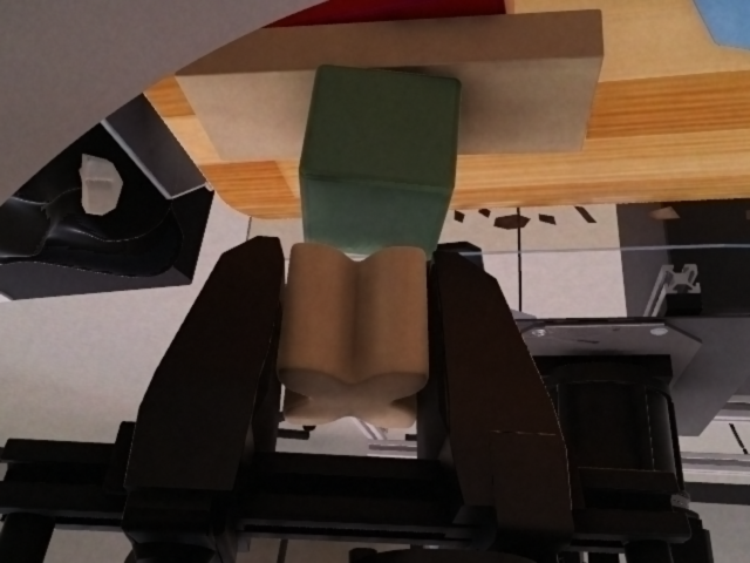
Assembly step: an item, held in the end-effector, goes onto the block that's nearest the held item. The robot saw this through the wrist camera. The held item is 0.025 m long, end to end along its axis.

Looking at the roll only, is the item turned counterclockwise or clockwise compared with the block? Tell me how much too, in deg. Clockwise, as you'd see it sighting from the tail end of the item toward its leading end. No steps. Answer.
Counterclockwise, 1°
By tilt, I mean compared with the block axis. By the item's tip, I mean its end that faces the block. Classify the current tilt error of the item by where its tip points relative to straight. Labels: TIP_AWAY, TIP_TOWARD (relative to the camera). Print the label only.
TIP_AWAY
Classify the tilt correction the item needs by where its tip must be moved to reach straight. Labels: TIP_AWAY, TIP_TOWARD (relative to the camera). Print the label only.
TIP_TOWARD
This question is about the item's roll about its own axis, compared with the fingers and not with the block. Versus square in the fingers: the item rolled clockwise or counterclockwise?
Counterclockwise
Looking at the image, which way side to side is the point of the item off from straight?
Left
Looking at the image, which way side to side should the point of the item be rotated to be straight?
Right
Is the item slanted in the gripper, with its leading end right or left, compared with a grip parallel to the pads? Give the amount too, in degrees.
0°
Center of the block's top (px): [371, 224]
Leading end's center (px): [356, 280]
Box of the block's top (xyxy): [297, 173, 453, 265]
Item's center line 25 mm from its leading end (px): [350, 401]
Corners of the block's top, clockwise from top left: [297, 173], [453, 191], [431, 265], [303, 251]
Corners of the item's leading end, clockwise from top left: [289, 237], [427, 244], [412, 316], [296, 310]
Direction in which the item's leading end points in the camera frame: [0.02, -0.83, 0.56]
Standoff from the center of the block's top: 13.2 mm
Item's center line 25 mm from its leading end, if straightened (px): [341, 407]
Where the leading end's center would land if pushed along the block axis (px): [363, 222]
